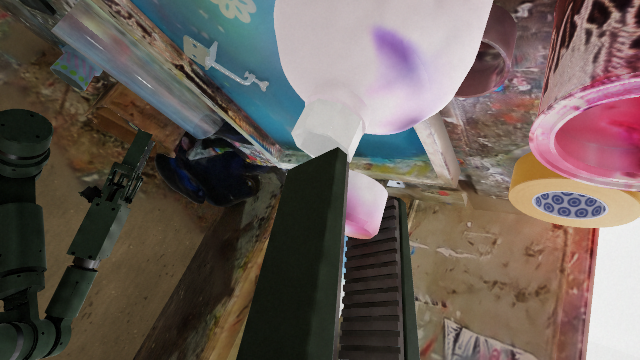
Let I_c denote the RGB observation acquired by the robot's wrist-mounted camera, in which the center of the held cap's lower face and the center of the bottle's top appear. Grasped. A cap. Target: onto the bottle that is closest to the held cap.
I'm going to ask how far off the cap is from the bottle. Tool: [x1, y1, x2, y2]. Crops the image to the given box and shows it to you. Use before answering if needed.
[210, 50, 450, 290]
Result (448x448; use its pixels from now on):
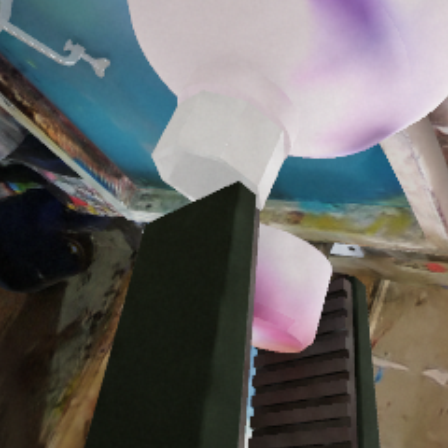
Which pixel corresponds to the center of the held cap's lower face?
(265, 253)
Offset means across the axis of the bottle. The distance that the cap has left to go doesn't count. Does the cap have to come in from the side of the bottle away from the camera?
Yes
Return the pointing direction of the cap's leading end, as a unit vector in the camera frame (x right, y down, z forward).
[0.32, -0.88, 0.34]
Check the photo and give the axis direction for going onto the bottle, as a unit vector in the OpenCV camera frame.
[0.40, -0.86, 0.33]
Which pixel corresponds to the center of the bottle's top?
(206, 182)
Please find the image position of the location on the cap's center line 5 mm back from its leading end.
(258, 276)
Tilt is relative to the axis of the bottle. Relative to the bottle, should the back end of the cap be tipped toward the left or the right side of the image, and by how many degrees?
Toward the left side, 5 degrees
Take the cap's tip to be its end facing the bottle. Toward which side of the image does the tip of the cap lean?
Left
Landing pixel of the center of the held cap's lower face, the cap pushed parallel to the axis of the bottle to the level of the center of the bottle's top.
(273, 235)
